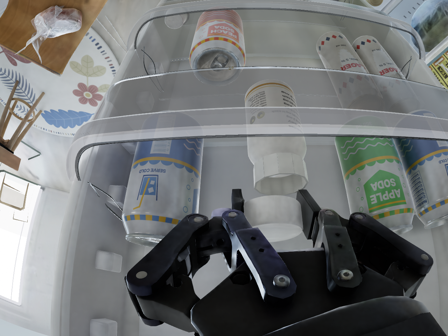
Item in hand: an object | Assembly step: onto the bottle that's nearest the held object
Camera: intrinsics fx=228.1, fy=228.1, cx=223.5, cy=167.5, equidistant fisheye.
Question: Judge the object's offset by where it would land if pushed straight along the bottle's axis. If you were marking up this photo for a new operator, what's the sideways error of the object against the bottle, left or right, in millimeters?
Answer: Left, 9 mm

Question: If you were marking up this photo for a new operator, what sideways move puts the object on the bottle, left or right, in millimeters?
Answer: Right, 9 mm

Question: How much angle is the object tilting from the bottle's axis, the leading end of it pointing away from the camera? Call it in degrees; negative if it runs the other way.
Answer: 6

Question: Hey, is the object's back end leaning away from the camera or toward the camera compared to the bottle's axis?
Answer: toward

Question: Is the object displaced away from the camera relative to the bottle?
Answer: Yes

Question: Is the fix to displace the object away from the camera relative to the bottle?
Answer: No
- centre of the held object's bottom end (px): [270, 209]
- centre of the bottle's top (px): [281, 185]
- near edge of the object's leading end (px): [268, 195]
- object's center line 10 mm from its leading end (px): [270, 222]
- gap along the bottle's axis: 13 mm
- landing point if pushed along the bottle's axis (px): [269, 192]
